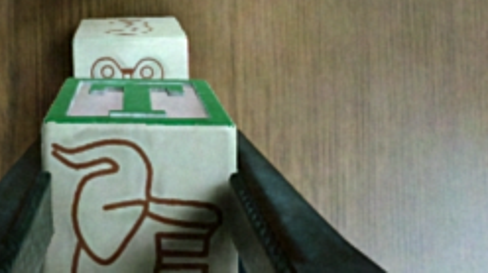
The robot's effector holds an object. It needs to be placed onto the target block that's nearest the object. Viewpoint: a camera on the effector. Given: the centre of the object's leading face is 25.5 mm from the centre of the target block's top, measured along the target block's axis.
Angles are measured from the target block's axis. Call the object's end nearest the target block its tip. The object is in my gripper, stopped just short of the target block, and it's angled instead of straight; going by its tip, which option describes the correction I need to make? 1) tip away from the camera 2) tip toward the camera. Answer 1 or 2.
2
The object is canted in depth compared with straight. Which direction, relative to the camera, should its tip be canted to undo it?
Toward the camera
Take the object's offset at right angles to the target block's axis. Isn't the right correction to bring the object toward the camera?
Yes
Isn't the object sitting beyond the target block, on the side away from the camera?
Yes
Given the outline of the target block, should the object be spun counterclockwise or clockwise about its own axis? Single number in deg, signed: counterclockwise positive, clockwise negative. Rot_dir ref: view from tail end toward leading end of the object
2
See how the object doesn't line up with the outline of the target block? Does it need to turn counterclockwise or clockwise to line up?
counterclockwise
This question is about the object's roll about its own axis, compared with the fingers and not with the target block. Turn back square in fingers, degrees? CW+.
-2°
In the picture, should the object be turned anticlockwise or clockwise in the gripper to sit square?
anticlockwise
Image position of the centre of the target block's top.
(131, 95)
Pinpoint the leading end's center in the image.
(136, 151)
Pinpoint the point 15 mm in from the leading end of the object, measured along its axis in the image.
(136, 183)
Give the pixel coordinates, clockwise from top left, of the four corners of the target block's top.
(71, 39), (188, 37), (192, 152), (74, 154)
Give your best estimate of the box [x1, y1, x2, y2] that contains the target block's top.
[71, 37, 192, 154]
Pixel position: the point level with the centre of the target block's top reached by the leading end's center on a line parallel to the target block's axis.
(132, 106)
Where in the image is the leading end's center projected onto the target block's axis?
(134, 137)
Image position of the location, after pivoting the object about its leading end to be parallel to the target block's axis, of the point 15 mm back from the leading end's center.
(138, 189)
